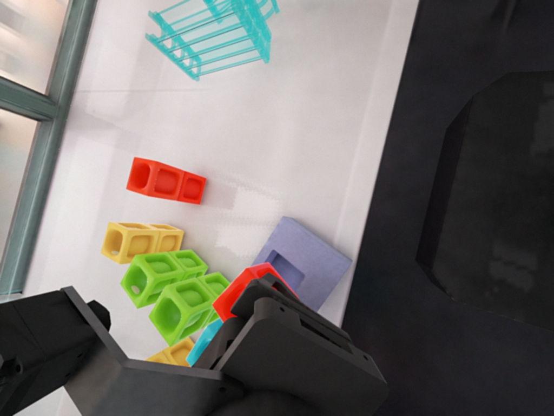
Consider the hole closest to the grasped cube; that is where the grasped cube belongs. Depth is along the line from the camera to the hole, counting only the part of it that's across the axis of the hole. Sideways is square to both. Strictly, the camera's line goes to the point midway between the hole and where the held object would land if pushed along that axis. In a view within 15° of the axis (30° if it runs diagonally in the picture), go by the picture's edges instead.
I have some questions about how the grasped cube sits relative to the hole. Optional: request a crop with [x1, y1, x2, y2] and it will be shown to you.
[210, 210, 370, 370]
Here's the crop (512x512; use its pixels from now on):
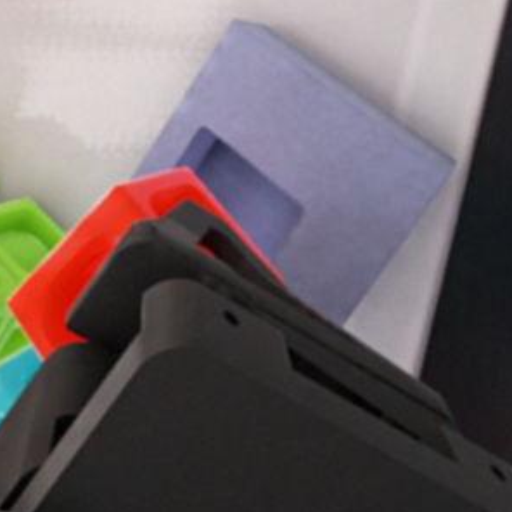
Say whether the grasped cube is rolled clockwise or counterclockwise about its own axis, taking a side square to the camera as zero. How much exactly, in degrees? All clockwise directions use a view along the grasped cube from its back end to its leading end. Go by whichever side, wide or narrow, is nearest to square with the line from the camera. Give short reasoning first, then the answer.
Across its leading end, its midline runs from [139, 213] to [235, 336]
Square to the camera, that would run from [149, 205] to [224, 345]
So it's rolled about 11° counterclockwise
Final answer: Counterclockwise, 11°
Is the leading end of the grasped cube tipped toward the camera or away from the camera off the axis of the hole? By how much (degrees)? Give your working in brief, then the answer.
Leading end at [185, 272]
10 mm back along its center line: [171, 281]
If it were straight, that would be at [170, 282]
The difference has a component of 1.4 px toward the camera
At about 3.17 px/mm, that's 1.4 / 3.17 = 0.4 mm
Its back end leans asin(0.4 / 10) = 2° that way, so its leading end points away from the camera
Final answer: Away, 2°
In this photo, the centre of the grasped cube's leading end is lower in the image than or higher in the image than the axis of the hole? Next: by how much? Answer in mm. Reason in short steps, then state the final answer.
Leading end at [185, 272], hole at [216, 218]
Gap along the axis ≈ 34.9 mm
Pushed straight in, it lands at [229, 244]
Its miss has a component of 29.3 px down in the image
Scale that way ≈ 3.06 px/mm
Offset = 29.3 / 3.06 = 9.6 mm
Final answer: Lower, 9.6 mm
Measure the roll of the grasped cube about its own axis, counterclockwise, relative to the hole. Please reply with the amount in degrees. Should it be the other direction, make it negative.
-10
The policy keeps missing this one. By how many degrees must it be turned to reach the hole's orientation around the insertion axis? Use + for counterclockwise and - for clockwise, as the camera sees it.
10°
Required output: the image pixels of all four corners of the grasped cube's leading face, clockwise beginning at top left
[187, 163], [288, 284], [184, 386], [93, 262]
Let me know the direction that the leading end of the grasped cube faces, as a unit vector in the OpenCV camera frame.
[0.35, 0.13, 0.93]
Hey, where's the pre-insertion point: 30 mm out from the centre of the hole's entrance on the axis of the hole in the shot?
[178, 237]
